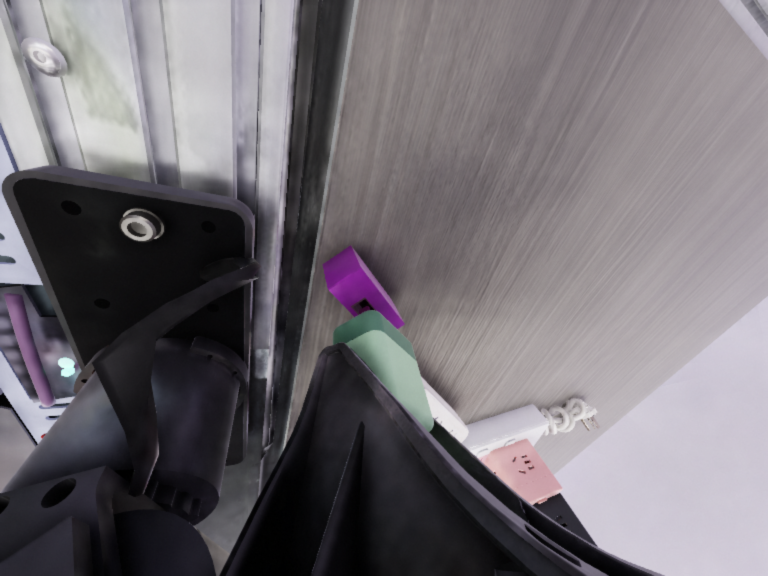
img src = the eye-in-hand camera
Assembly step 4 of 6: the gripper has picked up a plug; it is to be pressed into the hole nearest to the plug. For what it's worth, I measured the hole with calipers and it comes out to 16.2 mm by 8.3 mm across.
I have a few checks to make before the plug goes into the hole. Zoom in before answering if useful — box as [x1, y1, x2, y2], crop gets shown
[290, 250, 450, 410]
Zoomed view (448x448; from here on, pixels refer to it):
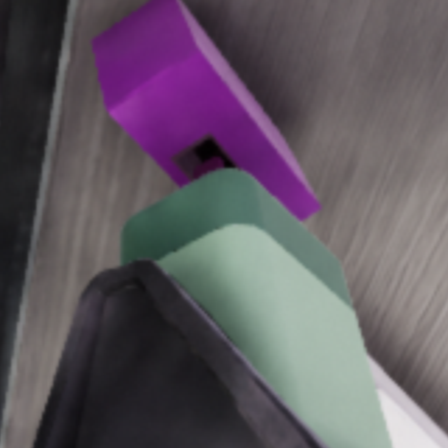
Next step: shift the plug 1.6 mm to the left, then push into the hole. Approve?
No. Tilt the plug's tail end 9 degrees to the right and 5 degrees nearer to the camera, pivoting on its leading end. Turn it 4 degrees clockwise, as seen from its tail end. Then make that move, and guide it straight in.
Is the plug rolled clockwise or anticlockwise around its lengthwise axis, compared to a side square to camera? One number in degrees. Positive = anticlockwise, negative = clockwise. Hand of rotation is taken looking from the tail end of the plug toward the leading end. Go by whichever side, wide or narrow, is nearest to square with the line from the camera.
28
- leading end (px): (225, 180)
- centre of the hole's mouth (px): (213, 172)
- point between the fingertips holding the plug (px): (264, 333)
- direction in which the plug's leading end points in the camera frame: [-0.16, -0.66, 0.74]
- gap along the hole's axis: 3.3 mm
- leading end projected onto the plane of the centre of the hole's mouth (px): (221, 169)
